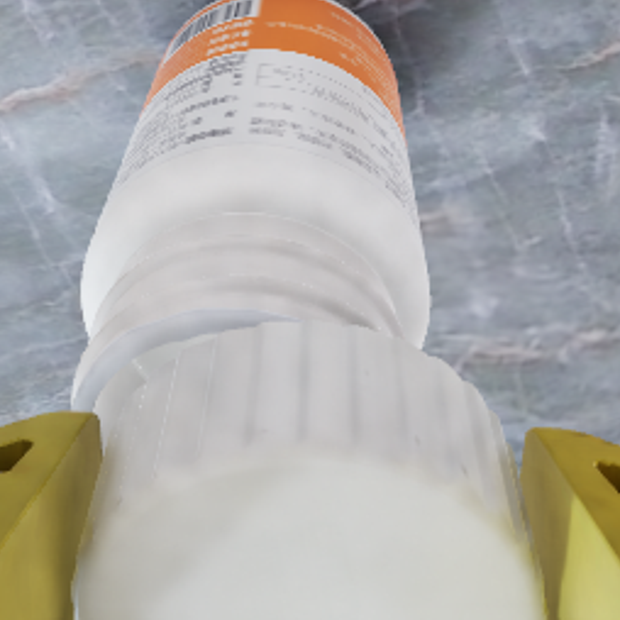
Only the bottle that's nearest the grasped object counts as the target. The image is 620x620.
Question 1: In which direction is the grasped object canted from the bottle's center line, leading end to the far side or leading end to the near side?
Far side

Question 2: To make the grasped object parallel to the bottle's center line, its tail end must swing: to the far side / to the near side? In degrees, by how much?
Far side, 4°

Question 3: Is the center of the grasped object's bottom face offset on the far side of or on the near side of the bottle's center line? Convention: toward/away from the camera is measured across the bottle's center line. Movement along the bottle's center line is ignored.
Far side

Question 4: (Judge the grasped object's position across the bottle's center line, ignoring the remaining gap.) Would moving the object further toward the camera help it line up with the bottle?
Yes

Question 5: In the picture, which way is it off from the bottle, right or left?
right

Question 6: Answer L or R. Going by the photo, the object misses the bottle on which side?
R

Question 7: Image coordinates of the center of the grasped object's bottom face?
(308, 488)

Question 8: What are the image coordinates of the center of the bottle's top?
(238, 451)

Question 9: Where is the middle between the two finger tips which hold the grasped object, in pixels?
(307, 466)

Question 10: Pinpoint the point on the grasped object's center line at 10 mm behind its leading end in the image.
(306, 579)

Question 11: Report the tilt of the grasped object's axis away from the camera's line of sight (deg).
48°

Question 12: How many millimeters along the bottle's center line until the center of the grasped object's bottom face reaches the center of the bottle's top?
2.2 mm

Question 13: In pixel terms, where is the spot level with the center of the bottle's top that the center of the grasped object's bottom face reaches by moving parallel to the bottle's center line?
(308, 470)
